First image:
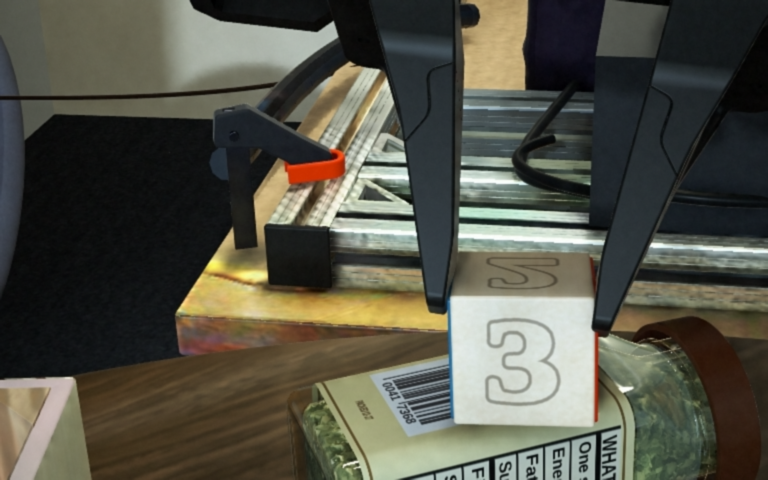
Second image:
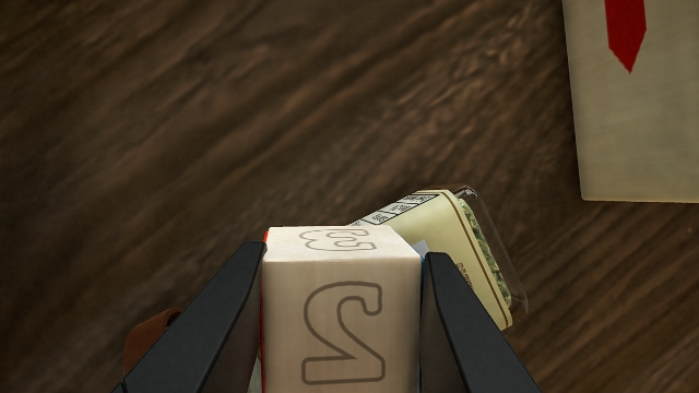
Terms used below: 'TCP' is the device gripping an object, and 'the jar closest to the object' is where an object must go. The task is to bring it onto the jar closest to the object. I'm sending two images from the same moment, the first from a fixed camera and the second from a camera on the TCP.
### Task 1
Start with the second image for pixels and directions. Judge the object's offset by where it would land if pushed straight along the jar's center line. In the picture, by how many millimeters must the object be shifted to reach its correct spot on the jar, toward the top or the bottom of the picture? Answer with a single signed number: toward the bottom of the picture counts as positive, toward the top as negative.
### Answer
+12 mm
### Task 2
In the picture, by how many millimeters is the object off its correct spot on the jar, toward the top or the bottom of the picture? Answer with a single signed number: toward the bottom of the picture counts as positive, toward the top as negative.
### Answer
-12 mm
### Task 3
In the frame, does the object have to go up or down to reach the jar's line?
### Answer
It has to go down in the frame.
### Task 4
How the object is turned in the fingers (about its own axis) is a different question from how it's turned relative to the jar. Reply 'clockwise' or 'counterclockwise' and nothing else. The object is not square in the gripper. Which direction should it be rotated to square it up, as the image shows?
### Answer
clockwise
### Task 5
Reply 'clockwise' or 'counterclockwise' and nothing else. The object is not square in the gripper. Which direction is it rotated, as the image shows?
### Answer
counterclockwise
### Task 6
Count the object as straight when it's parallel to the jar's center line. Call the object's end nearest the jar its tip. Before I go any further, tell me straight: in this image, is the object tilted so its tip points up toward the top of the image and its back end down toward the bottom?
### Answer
Yes
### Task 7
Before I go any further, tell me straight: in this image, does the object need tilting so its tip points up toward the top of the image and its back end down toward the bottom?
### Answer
No
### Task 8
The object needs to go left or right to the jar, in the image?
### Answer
Right
